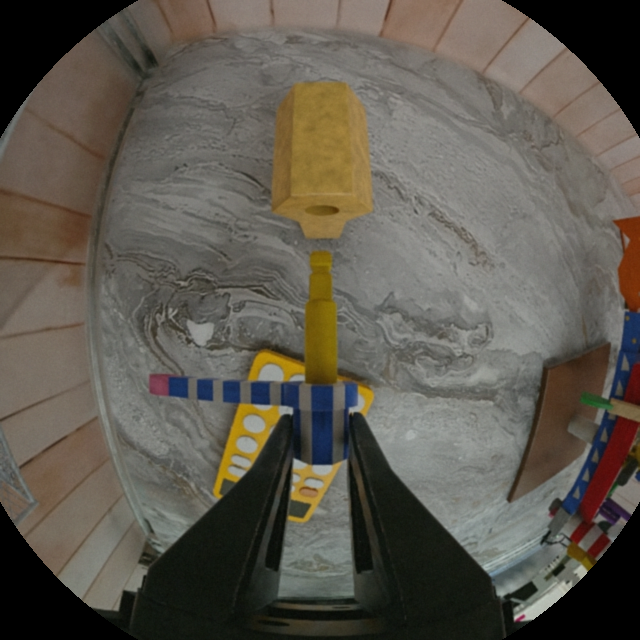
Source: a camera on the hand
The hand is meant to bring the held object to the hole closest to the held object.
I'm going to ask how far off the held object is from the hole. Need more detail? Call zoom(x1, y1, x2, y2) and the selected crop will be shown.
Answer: zoom(220, 120, 450, 350)
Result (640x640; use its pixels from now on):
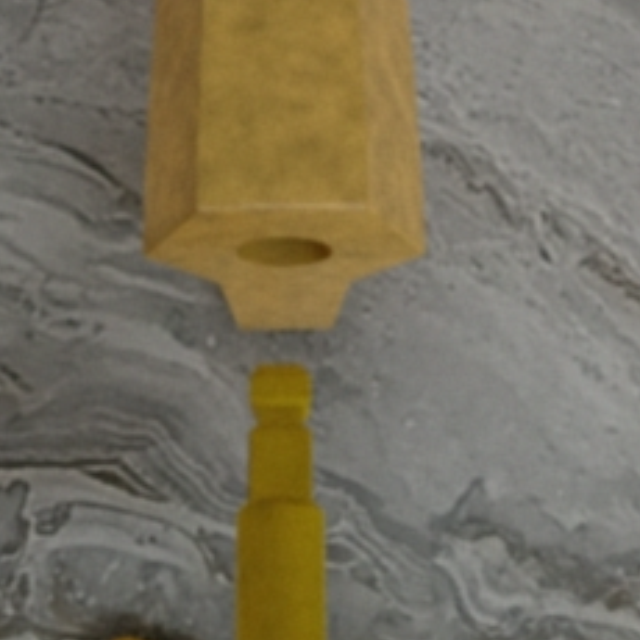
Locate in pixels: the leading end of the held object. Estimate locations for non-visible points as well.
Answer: (280, 372)
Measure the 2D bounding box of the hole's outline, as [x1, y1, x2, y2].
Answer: [235, 237, 332, 266]
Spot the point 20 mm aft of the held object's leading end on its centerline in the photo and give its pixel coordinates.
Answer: (280, 506)
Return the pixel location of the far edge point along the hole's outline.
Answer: (284, 266)
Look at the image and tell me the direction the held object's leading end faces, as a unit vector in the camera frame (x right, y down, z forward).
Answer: [0.00, -0.99, 0.16]
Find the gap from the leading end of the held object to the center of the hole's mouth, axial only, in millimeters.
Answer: 19.5
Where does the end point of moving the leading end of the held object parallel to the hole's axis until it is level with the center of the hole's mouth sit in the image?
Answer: (279, 244)
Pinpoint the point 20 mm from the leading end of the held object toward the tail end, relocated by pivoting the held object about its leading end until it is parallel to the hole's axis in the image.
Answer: (281, 509)
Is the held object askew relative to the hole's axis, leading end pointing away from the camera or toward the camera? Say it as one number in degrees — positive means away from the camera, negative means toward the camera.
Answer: 16
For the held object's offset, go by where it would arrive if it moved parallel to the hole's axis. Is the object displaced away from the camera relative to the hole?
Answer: No
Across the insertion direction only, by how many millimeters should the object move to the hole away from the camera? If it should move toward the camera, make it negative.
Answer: +3.8 mm
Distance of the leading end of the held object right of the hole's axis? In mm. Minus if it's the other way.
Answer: -0.7
